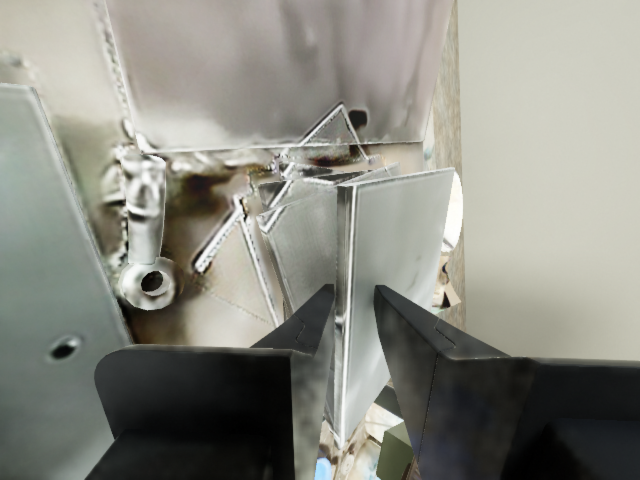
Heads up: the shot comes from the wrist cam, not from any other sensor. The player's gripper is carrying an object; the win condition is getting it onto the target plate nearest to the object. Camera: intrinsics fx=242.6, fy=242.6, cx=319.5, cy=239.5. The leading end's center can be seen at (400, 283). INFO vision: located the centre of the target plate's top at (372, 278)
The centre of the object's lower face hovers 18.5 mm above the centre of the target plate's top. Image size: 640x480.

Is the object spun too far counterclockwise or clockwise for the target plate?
Clockwise

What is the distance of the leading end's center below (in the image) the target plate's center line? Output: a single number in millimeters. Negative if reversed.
0

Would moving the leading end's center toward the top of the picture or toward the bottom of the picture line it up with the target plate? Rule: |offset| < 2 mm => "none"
none

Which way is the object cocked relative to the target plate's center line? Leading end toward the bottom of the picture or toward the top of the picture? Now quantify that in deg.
9 degrees up

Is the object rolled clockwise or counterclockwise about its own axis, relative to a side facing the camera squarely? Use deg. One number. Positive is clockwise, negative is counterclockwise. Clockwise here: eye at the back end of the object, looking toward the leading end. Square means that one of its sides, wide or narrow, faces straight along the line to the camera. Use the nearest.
-30

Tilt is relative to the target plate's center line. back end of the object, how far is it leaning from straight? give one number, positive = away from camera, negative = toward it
+7°

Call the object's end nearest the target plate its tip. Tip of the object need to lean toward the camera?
No

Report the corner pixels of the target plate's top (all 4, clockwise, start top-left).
(259, 215), (401, 160), (423, 306), (333, 436)

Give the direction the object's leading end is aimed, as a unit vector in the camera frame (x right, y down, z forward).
[-0.75, -0.21, 0.63]

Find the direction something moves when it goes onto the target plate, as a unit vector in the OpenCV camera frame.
[-0.71, -0.03, 0.70]

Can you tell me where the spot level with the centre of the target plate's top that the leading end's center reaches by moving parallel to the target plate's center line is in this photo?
(373, 279)
